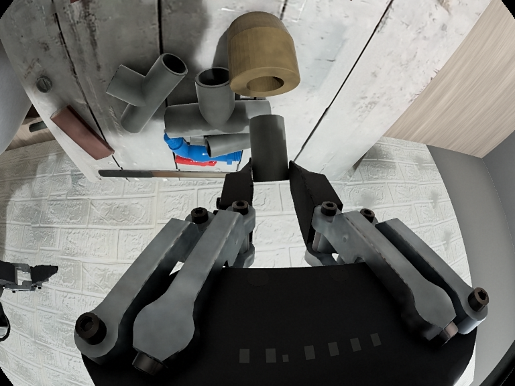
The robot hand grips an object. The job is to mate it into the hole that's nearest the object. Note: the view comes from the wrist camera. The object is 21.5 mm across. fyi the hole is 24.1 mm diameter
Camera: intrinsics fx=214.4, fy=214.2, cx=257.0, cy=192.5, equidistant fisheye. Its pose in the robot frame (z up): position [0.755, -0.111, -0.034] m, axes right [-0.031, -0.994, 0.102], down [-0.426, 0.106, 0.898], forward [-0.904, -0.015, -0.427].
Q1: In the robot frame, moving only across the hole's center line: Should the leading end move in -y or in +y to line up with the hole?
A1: -y
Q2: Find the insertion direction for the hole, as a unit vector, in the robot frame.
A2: [0.49, -0.02, -0.87]
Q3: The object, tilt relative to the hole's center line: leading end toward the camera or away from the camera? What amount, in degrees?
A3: away, 1 degree
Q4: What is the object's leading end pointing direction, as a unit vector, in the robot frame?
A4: [0.48, -0.03, -0.88]
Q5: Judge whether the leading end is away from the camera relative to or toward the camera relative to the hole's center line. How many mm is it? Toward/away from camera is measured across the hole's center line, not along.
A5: toward, 1 mm
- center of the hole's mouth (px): (265, 84)
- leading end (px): (266, 119)
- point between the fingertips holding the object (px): (269, 163)
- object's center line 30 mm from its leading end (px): (270, 168)
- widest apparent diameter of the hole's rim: 38 px
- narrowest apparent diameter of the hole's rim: 15 px
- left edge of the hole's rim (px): (246, 86)
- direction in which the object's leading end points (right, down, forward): [-0.07, -1.00, -0.06]
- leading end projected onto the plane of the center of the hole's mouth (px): (262, 84)
